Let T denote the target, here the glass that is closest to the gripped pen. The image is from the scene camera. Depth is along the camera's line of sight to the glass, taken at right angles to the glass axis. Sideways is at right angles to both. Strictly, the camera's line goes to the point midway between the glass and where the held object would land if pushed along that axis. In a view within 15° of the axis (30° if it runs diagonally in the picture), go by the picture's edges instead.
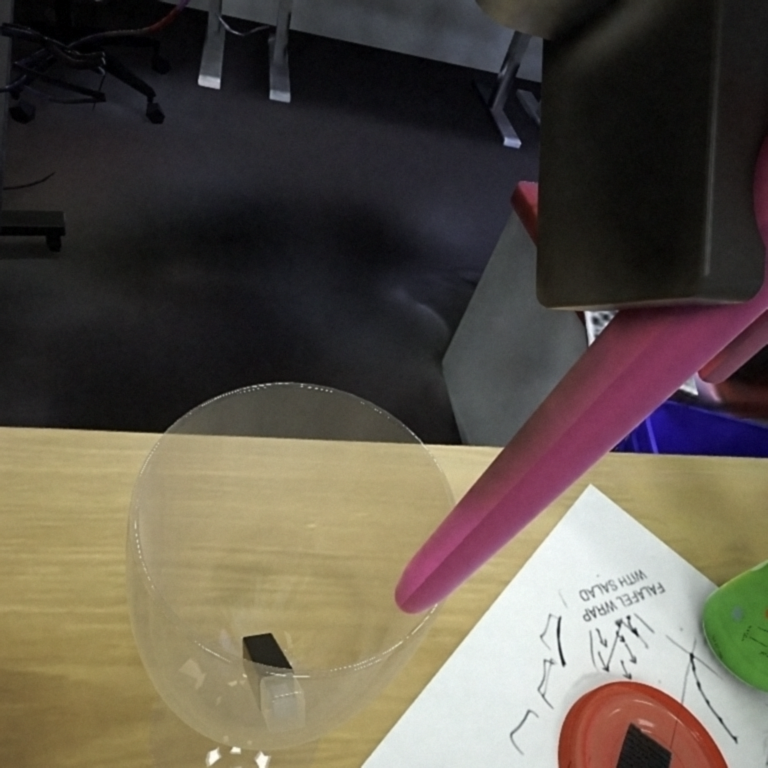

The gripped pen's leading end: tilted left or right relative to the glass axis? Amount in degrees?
Left, 3 degrees
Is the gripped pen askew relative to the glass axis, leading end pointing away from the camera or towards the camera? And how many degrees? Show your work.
Leading end at (403, 606)
50 mm back along its center line: (500, 505)
If it were straight, that would be at (491, 479)
The difference has a component of 18.5 px towards the camera
At about 5.03 px/mm, that's 18.5 / 5.03 = 3.7 mm
Its top leans asin(3.7 / 50) = 4° that way, so its leading end points away from the camera
Answer: Away, 4 degrees
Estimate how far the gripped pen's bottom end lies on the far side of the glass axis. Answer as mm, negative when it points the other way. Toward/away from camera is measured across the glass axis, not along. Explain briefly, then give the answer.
Leading end at (403, 606), glass at (306, 504)
Gap along the axis ≈ 2.7 mm
Pushed straight in, it lands at (399, 611)
Its miss has a component of 54.0 px towards the camera
Scale that way ≈ 3.97 px/mm
Offset = 54.0 / 3.97 = 13.6 mm
Answer: -13.6
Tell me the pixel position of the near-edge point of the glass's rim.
(222, 649)
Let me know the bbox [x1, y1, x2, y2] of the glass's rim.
[138, 386, 454, 668]
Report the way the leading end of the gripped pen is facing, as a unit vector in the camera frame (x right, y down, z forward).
[-0.27, 0.59, 0.76]
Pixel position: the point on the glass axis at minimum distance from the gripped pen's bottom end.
(308, 498)
